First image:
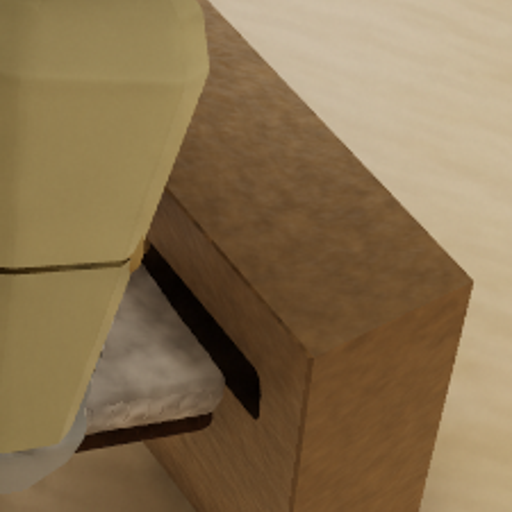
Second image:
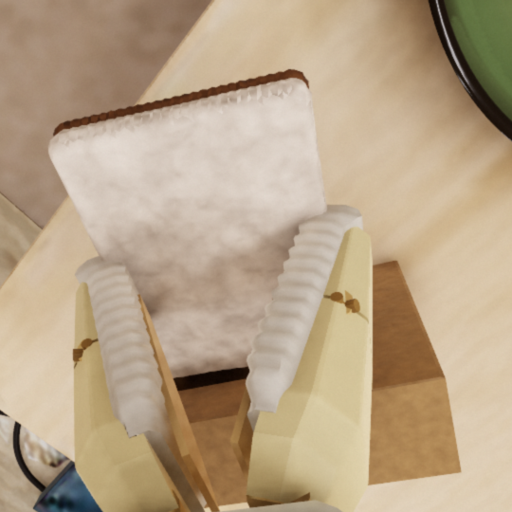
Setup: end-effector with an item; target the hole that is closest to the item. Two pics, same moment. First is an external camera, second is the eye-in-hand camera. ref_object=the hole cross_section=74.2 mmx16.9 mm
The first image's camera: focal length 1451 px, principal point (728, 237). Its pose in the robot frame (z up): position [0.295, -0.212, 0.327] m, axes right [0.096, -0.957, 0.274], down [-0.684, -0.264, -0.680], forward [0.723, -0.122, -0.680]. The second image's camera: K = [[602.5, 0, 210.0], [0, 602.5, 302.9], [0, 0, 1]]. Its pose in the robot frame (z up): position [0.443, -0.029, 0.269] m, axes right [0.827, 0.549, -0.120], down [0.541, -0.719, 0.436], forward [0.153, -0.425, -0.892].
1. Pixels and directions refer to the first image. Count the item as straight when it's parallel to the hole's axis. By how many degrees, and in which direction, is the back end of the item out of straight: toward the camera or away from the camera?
14°, toward the camera
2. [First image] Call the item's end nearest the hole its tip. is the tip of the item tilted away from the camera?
yes
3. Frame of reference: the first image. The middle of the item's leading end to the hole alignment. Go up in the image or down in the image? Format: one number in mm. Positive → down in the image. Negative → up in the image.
-0.3
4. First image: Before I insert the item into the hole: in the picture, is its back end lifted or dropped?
Lifted
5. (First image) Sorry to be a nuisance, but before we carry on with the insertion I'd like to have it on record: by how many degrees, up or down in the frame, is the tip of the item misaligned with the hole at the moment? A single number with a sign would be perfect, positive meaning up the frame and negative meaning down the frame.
-15°
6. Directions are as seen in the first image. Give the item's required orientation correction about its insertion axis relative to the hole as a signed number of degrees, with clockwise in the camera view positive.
2°
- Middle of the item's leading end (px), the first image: (147, 295)
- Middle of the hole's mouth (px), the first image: (165, 286)
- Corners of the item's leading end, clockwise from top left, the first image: (85, 173), (236, 379), (214, 425), (68, 219)
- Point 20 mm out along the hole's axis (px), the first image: (77, 322)
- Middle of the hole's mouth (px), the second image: (254, 365)
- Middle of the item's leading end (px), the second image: (250, 356)
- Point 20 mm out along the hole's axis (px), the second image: (240, 320)
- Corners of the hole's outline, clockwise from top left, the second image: (168, 371), (348, 335), (352, 358), (160, 394)
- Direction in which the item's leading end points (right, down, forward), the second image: [0.24, 0.68, 0.69]
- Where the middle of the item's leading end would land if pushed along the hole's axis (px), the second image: (253, 365)
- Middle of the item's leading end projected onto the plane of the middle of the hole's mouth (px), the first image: (166, 287)
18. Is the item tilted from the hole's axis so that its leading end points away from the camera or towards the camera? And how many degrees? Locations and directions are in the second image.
Away, 21 deg
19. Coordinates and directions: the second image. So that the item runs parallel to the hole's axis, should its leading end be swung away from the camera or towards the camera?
Towards
